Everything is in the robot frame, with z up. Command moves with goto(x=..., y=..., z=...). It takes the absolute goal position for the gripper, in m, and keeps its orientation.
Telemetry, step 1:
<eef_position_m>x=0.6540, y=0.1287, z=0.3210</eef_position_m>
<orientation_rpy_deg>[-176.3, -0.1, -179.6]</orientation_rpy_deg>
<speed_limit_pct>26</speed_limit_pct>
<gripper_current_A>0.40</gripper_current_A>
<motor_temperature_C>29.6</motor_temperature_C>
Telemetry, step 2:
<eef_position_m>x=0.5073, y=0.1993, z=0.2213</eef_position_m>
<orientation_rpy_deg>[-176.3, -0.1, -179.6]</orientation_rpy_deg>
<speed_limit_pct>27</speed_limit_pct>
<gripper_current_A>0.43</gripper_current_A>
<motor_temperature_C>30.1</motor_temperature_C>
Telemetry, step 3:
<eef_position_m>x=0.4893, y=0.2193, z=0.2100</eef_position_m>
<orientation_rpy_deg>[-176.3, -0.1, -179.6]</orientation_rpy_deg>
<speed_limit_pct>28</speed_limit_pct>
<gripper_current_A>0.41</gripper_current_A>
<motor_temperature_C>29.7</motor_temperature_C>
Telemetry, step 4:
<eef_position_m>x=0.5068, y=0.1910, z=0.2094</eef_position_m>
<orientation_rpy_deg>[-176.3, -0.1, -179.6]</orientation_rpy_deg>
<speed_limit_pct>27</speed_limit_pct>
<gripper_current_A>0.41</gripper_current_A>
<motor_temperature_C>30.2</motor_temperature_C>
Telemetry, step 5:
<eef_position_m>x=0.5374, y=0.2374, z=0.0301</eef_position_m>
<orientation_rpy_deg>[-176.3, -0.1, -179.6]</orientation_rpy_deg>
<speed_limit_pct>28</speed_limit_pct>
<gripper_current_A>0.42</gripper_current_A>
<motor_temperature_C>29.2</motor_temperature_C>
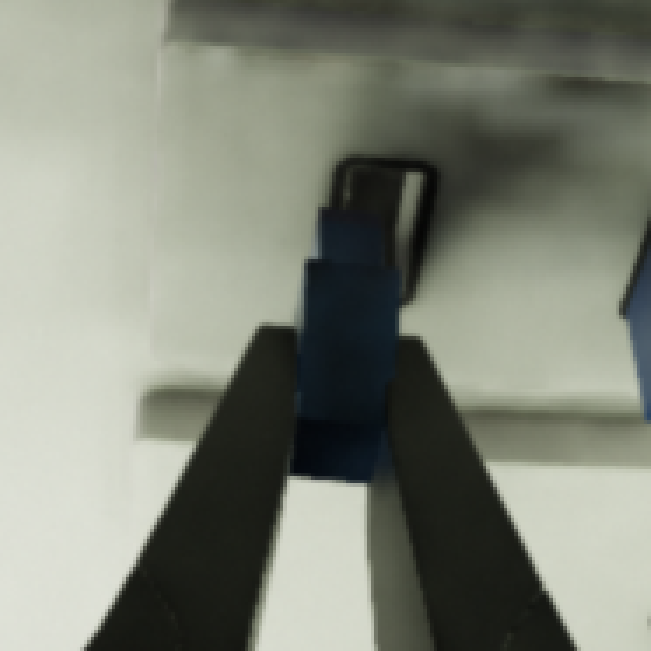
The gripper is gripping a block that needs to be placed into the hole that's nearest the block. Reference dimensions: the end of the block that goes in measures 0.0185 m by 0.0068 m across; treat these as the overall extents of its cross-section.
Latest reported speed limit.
28%
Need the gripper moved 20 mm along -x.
goto(x=0.5174, y=0.2374, z=0.0301)
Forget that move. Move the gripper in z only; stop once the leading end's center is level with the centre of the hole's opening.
goto(x=0.5374, y=0.2374, z=0.0280)
